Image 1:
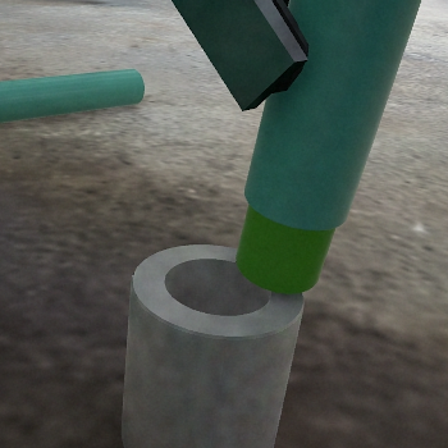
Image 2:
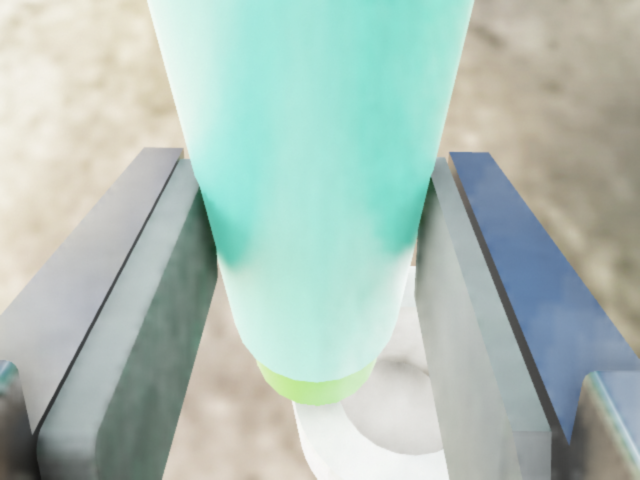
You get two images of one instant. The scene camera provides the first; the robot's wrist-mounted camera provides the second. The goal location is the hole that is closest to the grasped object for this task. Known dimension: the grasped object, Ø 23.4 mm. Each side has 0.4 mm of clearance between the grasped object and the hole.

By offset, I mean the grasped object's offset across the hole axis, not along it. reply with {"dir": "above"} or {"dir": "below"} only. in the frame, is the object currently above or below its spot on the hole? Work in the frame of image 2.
{"dir": "above"}

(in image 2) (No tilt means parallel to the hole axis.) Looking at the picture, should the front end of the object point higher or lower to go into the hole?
higher

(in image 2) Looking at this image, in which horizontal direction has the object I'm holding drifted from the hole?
To the left.
